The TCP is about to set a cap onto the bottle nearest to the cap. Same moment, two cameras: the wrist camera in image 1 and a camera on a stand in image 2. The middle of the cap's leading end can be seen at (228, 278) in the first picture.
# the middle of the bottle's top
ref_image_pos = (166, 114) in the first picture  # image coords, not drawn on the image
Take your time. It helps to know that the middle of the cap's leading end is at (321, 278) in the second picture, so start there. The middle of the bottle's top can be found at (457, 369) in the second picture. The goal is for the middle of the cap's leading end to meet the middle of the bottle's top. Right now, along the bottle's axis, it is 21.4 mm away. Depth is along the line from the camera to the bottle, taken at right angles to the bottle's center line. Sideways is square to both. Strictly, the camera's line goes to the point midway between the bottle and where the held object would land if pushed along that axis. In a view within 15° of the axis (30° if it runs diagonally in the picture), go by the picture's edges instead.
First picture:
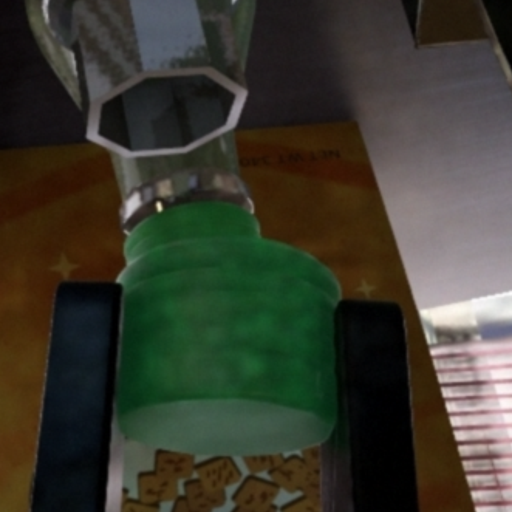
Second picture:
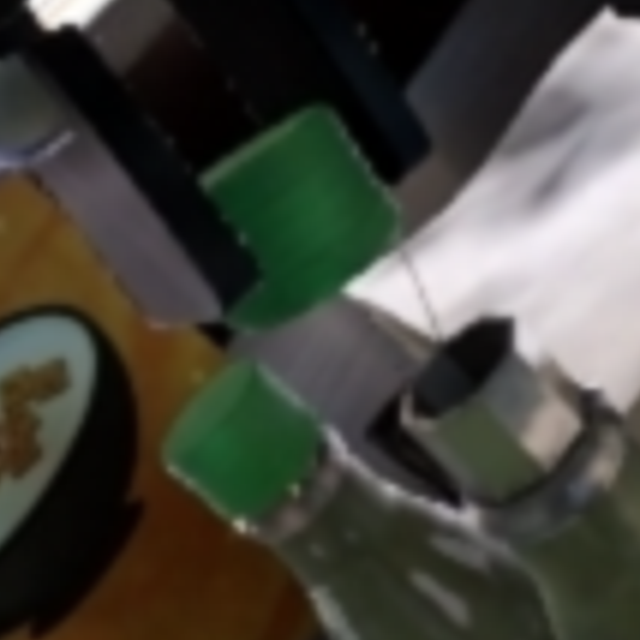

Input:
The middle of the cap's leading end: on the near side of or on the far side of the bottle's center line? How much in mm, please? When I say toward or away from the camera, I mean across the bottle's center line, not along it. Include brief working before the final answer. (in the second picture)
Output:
The second picture: leading end at (321, 278), bottle at (457, 369)
The first picture: leading end at (228, 278), bottle at (166, 114)
Let g be the gap along the axis, d the offset away from the second picture's camera, and s the offset downward in the second picture
s ≈ 4.2 mm
In the second picture it looks 19.7 mm out along the axis: 0.91 g + 0.42 d - 0.01 s = 19.7
In the first picture it looks 3.2 mm across the axis (right is positive): -0.55 d + 0.84 s = 3.2
Solving: g = 21.4 mm, d = 0.6 mm
So: 0.6 mm to the far side
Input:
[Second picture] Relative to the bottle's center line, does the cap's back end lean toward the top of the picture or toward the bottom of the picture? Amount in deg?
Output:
12° up
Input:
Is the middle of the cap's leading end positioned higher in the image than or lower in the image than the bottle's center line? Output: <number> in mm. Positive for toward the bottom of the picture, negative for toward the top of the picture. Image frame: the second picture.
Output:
4.2
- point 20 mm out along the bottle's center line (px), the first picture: (197, 263)
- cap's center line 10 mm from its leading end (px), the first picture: (226, 359)
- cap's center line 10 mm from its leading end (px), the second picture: (276, 212)
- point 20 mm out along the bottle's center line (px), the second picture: (354, 263)
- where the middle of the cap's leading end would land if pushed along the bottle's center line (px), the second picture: (433, 390)
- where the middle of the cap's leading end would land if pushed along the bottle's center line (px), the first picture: (194, 121)
